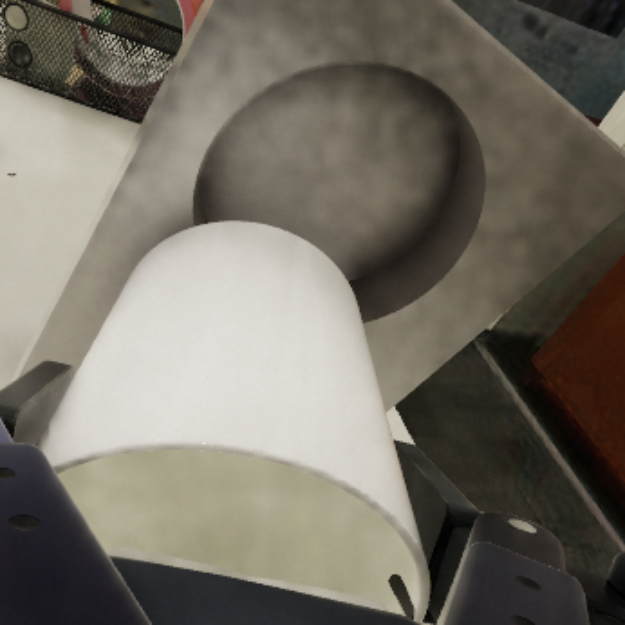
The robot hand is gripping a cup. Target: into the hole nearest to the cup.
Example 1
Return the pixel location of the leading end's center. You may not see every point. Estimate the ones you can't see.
[239, 332]

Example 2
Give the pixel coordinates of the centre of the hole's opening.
[336, 217]

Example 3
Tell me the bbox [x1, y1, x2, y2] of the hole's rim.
[192, 61, 485, 328]

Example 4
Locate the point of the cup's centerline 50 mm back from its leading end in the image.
[221, 466]

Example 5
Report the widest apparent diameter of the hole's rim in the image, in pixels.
299 px

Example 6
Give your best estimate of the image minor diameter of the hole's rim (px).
259 px

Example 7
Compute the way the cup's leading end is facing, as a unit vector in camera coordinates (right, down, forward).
[0.07, -0.60, 0.79]

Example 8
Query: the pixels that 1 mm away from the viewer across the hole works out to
3.6

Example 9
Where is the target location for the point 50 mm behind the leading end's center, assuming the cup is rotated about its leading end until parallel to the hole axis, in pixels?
[239, 483]

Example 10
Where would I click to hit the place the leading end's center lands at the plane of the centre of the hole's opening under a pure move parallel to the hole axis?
[239, 317]

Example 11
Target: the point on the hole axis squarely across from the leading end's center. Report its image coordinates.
[339, 230]

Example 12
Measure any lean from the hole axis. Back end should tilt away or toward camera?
away

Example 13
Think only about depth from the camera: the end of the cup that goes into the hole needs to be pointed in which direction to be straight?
Toward the camera

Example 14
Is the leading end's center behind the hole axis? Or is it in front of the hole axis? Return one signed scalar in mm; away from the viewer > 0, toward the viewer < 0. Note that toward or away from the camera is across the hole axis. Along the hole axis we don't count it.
27.9

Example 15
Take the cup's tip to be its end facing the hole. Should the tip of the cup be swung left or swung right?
It should be swung left.

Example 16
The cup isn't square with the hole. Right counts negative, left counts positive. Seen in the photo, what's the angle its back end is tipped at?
3.3°
